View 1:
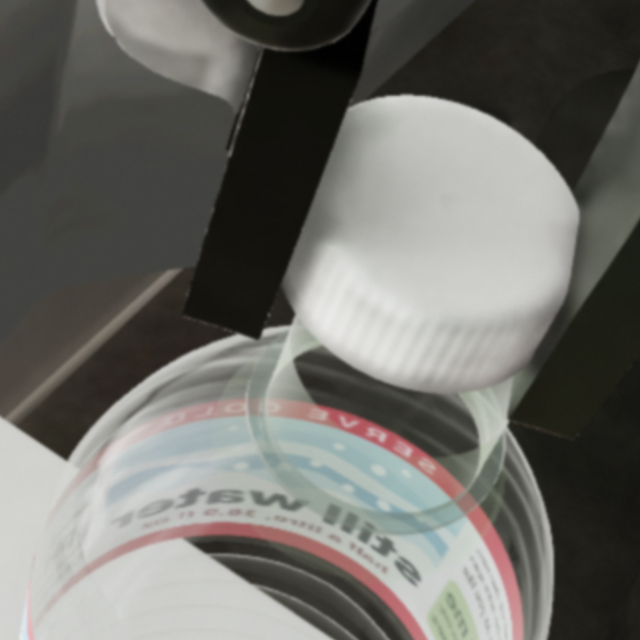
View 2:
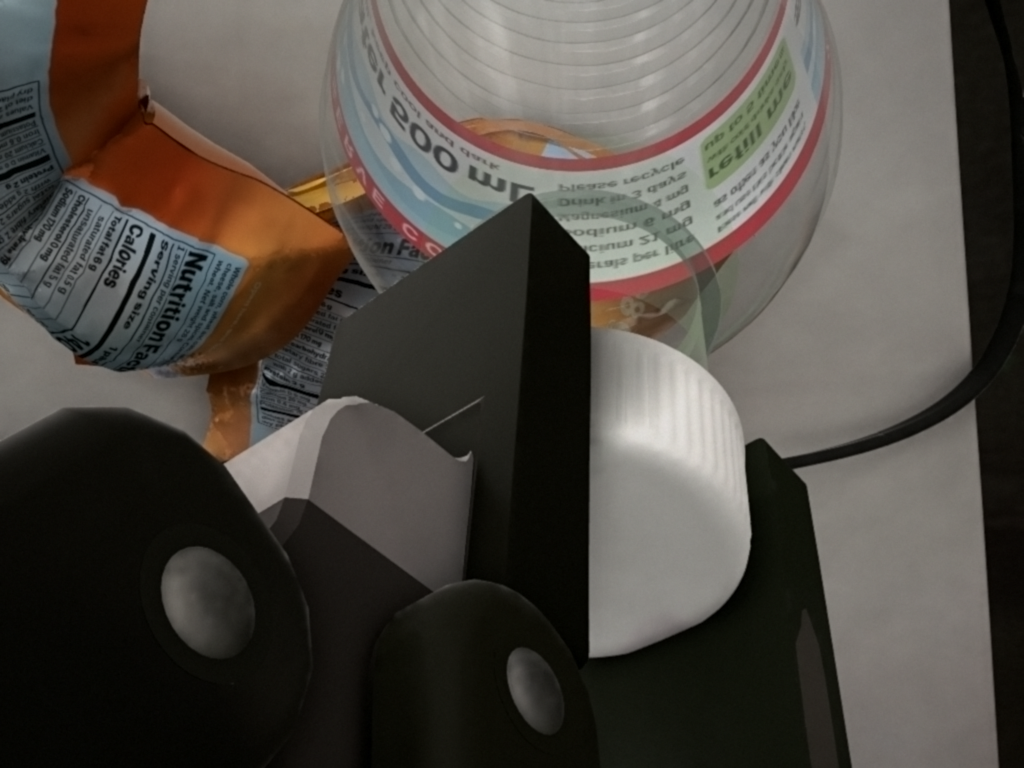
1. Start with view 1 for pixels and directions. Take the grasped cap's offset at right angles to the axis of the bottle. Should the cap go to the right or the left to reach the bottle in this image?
The right
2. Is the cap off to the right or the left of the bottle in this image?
The left
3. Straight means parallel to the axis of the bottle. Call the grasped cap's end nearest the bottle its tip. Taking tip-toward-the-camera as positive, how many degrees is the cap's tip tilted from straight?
-1.5 degrees
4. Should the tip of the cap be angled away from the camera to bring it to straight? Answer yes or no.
no
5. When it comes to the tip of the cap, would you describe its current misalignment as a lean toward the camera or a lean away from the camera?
Away
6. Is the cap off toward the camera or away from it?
away
